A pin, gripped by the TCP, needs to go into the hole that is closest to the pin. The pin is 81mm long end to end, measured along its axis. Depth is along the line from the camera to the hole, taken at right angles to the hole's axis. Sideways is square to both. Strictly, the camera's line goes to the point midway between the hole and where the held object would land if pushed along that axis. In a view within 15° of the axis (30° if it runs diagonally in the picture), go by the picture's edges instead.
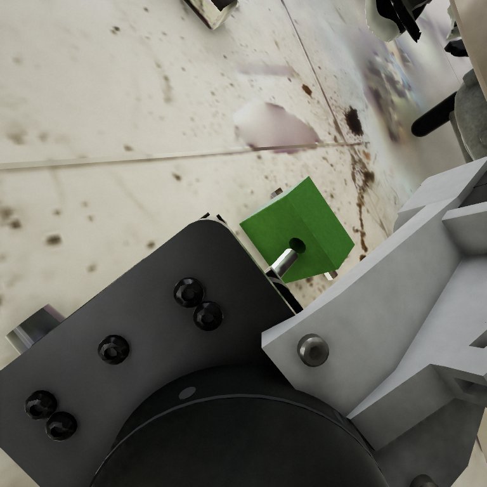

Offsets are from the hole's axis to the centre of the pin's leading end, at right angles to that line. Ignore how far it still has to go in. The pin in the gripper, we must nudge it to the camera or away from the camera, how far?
To the camera, 7.7 mm.
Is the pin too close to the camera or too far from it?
Too far
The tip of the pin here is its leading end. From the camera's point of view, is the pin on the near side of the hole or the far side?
The far side.
